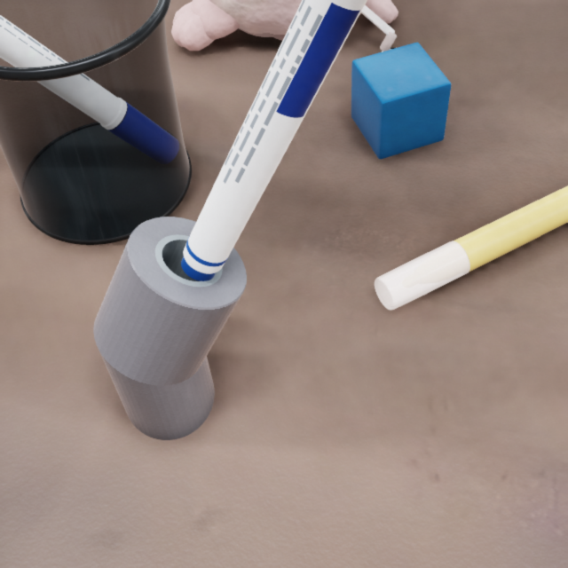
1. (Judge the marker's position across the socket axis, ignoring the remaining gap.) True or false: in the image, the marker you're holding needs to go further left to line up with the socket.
True
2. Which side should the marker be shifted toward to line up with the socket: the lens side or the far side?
the far side
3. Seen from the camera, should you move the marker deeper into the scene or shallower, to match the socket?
Deeper
